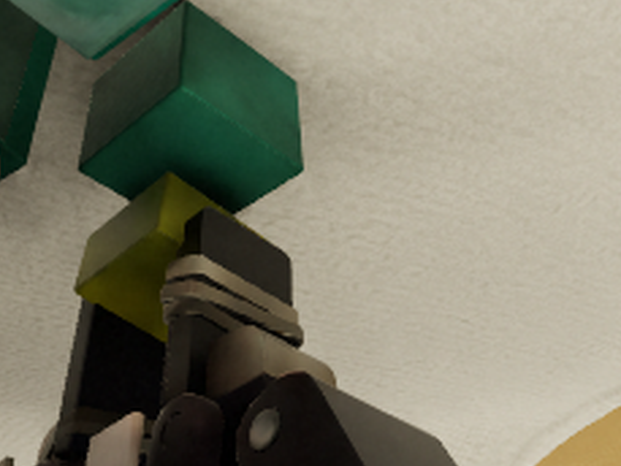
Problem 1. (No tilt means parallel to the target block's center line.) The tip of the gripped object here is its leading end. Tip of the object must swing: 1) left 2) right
1

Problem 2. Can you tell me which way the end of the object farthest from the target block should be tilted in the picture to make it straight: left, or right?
Right

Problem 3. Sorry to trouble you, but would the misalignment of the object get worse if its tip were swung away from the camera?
Yes

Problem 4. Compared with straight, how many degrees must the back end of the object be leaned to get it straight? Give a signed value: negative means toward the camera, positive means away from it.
+7°

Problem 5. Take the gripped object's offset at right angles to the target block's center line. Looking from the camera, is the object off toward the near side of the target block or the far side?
Far side
